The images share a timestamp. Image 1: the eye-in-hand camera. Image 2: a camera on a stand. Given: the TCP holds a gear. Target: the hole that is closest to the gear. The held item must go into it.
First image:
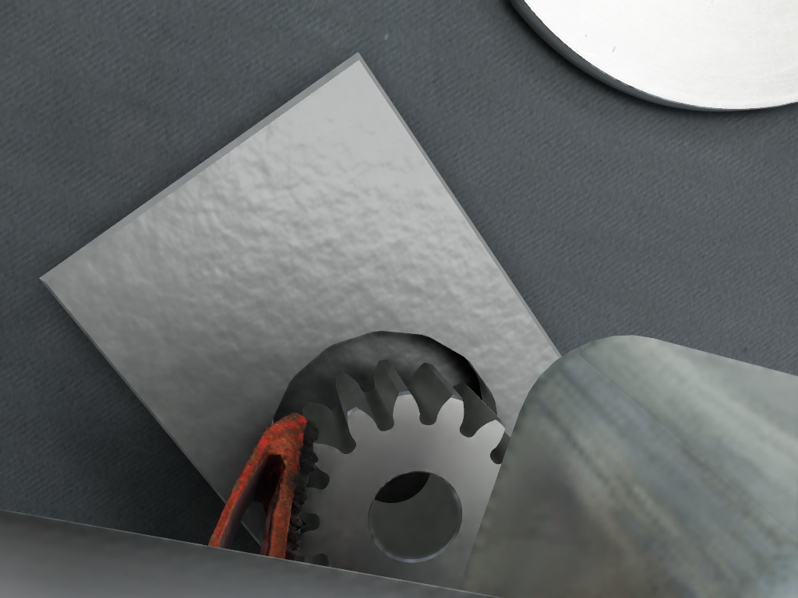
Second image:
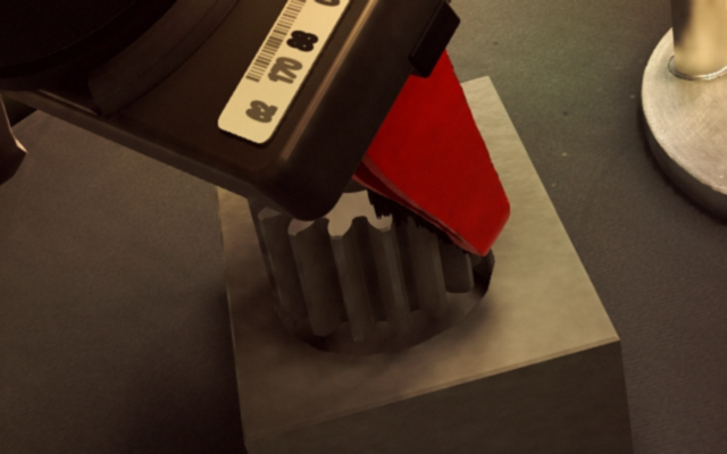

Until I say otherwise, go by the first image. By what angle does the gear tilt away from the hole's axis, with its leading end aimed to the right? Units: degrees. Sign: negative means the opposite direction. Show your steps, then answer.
Leading end at [393, 465]
20 mm back along its center line: [410, 504]
If it were straight, that would be at [406, 509]
The difference has a component of 5.1 px to the right
At about 5.87 px/mm, that's 5.1 / 5.87 = 0.9 mm
Its rear end leans asin(0.9 / 20) = 3° that way, so its leading end points to the left
Final answer: -3

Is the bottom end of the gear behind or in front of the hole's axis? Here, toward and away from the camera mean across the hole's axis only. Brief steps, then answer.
The first image: leading end at [393, 465], hole at [387, 444]
The second image: leading end at [376, 270], hole at [382, 274]
Let g be the gap along the axis, d the offset away from the first image's camera, and s the offset to the right in the first image
s ≈ -0.1 mm
In the first image it looks 4.2 mm out along the axis: 0.37 g + 0.93 d = 4.2
In the second image it looks 1.1 mm out along the axis: 0.77 g - 0.6 d - 0.21 s = 1.1
Solving: g = 3.8 mm, d = 3.0 mm
Final answer: Behind

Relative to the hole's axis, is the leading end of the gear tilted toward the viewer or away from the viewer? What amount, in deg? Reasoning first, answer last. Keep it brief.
Leading end at [393, 465]
20 mm back along its center line: [410, 504]
If it were straight, that would be at [406, 509]
The difference has a component of 3.5 px toward the viewer
At about 5.43 px/mm, that's 3.5 / 5.43 = 0.6 mm
Its rear end leans asin(0.6 / 20) = 2° that way, so its leading end points away from the viewer
Final answer: Away, 2 degrees
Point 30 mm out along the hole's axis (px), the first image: [406, 509]
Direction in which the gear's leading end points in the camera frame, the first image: [-0.15, -0.14, 0.98]
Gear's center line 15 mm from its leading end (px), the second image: [363, 211]
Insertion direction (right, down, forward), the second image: [0.21, 0.77, 0.60]
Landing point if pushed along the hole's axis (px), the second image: [379, 284]
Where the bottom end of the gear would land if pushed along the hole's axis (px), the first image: [391, 458]
